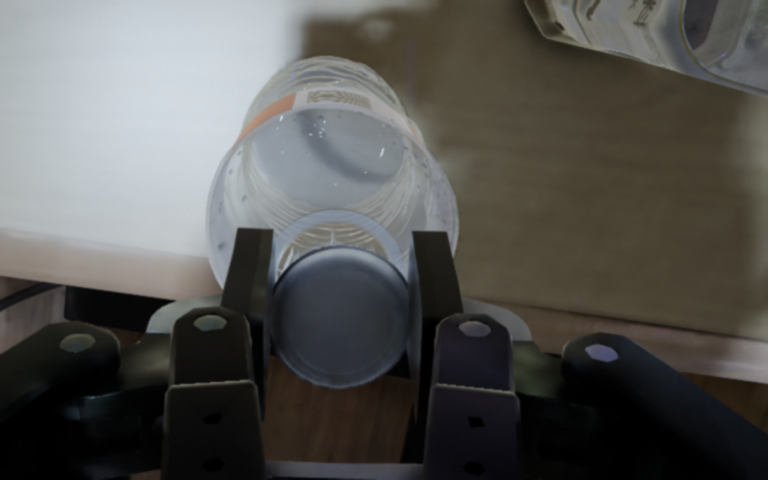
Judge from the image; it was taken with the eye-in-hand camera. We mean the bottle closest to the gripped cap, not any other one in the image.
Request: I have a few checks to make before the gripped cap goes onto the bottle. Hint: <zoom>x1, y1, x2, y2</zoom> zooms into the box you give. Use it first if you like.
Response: <zoom>210, 150, 470, 410</zoom>
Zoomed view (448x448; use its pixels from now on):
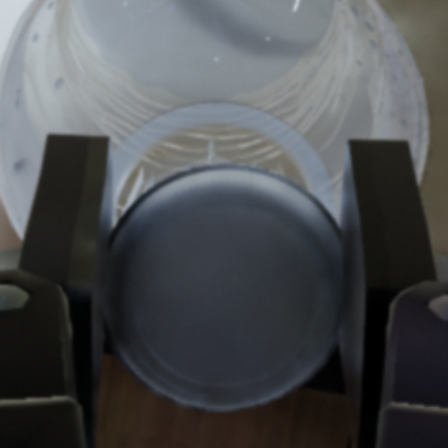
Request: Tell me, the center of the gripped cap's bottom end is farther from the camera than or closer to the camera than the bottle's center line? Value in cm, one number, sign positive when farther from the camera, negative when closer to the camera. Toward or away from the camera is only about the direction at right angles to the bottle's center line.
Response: +0.02
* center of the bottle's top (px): [212, 248]
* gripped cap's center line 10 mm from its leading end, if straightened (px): [228, 317]
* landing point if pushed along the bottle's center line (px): [224, 249]
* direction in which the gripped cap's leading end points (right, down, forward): [-0.06, 0.01, 1.00]
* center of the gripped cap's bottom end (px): [226, 284]
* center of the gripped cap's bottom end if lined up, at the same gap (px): [213, 283]
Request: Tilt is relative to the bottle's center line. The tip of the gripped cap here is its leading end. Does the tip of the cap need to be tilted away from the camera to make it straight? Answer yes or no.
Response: no
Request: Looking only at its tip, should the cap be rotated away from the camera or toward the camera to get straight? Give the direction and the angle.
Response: Toward the camera, 17°
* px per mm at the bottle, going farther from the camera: 7.6
